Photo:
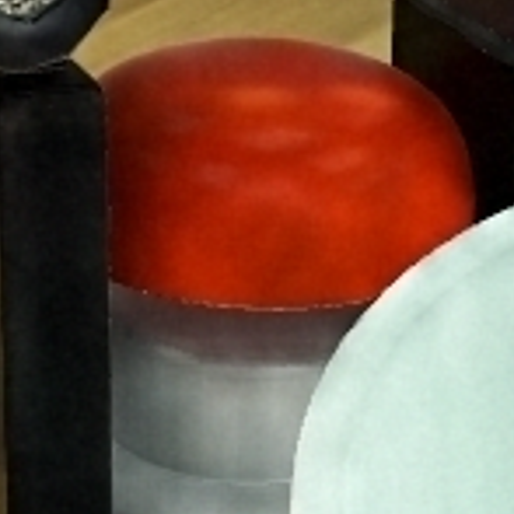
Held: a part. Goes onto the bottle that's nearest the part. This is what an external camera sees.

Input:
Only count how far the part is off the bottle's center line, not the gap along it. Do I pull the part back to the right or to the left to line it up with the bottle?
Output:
left
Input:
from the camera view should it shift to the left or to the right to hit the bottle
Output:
to the left
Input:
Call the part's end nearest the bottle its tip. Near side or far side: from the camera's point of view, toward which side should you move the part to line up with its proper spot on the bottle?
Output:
Far side
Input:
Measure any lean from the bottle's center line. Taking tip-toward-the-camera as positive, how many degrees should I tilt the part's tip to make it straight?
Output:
-8 degrees
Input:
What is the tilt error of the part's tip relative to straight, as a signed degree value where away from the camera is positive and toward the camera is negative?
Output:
-8°
